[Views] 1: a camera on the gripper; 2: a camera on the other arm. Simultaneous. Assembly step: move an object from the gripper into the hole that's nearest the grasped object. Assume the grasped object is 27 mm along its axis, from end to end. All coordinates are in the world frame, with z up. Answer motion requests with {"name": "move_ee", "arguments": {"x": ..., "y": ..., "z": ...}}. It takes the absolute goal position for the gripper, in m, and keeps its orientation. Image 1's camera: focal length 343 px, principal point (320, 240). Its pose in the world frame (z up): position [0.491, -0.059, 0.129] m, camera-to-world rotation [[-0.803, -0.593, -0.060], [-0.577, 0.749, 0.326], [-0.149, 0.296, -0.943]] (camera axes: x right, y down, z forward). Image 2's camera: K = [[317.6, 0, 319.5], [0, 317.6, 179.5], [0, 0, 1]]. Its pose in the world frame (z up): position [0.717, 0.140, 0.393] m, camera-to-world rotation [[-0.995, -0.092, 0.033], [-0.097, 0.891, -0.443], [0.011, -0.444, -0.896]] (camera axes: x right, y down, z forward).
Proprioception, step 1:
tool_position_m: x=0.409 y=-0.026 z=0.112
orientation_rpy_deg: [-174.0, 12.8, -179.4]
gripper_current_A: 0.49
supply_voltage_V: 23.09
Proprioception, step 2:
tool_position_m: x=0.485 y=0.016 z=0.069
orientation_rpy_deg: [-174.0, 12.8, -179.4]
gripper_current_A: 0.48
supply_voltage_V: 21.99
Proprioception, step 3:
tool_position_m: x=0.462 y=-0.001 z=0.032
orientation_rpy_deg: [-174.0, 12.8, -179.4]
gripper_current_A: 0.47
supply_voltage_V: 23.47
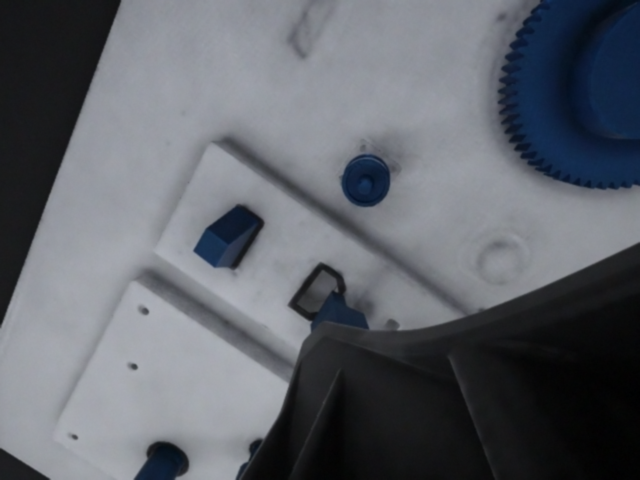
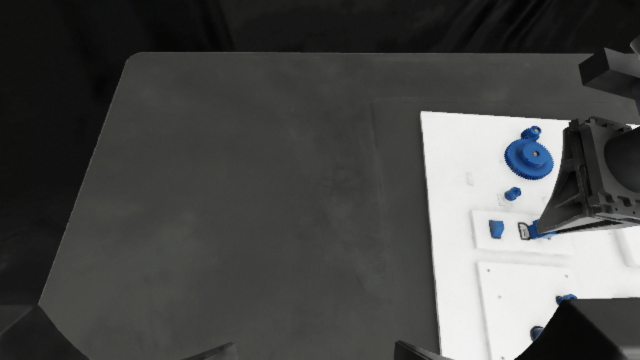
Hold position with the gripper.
{"name": "move_ee", "arguments": {"x": 0.462, "y": -0.001, "z": 0.032}}

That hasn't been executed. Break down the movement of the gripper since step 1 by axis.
x=0.053 y=0.025 z=-0.080
